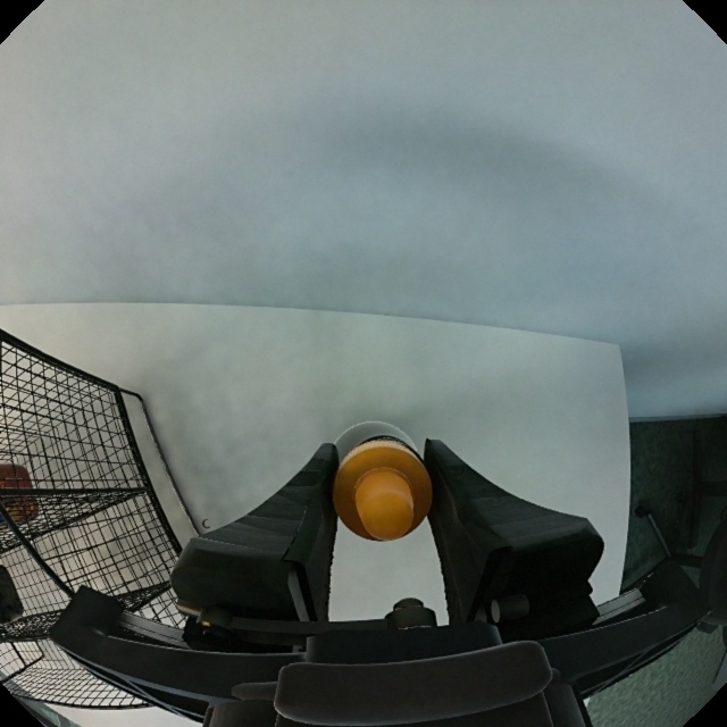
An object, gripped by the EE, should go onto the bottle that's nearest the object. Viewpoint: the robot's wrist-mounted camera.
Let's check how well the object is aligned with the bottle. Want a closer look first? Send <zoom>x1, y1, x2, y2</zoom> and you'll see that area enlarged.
<zoom>280, 400, 450, 570</zoom>
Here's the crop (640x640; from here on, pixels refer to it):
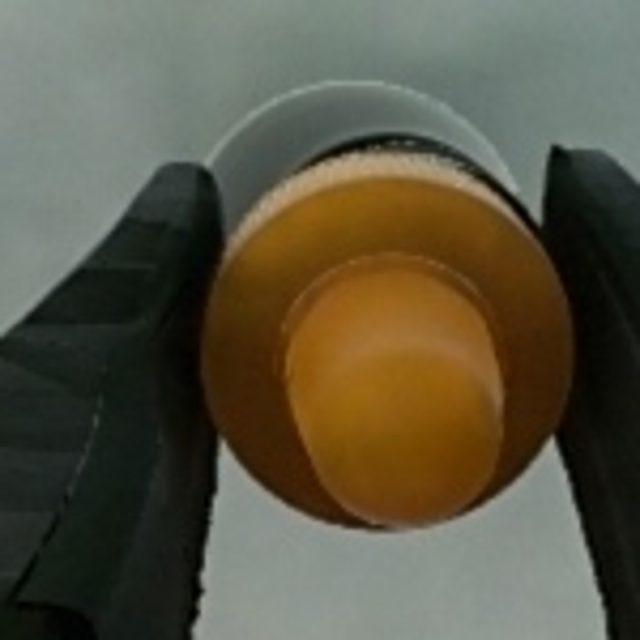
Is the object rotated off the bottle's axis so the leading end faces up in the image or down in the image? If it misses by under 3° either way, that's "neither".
up
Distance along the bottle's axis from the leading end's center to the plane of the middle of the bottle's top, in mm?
Unclear when looking along the axis: about 5 to 20 mm. A look from the side would help.
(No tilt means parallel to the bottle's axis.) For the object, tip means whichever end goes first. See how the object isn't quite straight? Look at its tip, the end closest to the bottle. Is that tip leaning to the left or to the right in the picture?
Right
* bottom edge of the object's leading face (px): (379, 476)
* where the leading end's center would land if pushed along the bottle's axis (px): (363, 306)
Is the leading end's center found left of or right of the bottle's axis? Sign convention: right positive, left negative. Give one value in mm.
-7.4
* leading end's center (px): (380, 318)
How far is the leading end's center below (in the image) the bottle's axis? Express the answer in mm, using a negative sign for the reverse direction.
2.3
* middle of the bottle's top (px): (433, 283)
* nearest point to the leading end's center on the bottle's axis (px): (458, 292)
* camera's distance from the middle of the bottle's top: 13.3 cm
